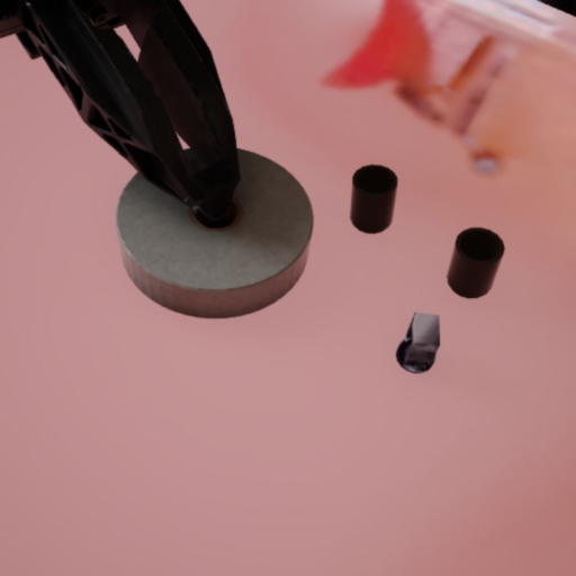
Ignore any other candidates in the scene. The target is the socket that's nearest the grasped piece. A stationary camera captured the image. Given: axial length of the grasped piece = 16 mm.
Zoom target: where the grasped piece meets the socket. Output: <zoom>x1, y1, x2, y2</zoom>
<zoom>140, 150, 260, 270</zoom>
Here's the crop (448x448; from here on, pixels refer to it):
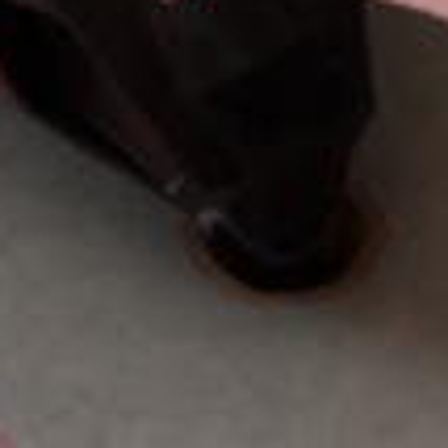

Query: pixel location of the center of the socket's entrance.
[284, 230]

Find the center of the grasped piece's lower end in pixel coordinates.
[266, 210]

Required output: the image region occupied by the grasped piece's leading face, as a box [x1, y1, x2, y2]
[197, 153, 334, 269]

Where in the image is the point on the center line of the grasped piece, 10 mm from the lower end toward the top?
[277, 140]

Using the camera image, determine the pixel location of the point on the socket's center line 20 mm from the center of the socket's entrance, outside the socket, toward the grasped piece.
[284, 55]

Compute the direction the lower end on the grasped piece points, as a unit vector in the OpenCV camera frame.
[-0.19, 0.46, 0.87]

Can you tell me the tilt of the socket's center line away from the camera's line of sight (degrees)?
43

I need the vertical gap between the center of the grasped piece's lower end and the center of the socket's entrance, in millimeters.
3

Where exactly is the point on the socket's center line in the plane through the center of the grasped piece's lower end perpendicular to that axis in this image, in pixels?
[284, 203]

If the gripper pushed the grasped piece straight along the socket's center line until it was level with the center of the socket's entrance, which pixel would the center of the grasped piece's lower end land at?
[266, 237]

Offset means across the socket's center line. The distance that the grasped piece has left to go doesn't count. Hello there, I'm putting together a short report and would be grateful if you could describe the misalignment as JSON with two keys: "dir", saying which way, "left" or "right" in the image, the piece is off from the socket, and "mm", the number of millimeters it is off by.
{"dir": "left", "mm": 2}

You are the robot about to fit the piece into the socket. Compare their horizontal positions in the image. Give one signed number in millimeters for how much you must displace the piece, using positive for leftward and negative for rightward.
-2 mm

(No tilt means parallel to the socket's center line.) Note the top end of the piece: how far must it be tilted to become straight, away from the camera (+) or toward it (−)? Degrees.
9°

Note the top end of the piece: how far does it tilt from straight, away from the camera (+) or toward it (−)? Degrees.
-9°

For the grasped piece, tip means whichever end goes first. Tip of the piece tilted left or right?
Left

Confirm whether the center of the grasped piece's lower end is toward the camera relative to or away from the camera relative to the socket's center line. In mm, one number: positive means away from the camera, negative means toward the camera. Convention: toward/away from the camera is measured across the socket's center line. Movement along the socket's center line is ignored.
-1

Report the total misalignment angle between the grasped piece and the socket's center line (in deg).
11
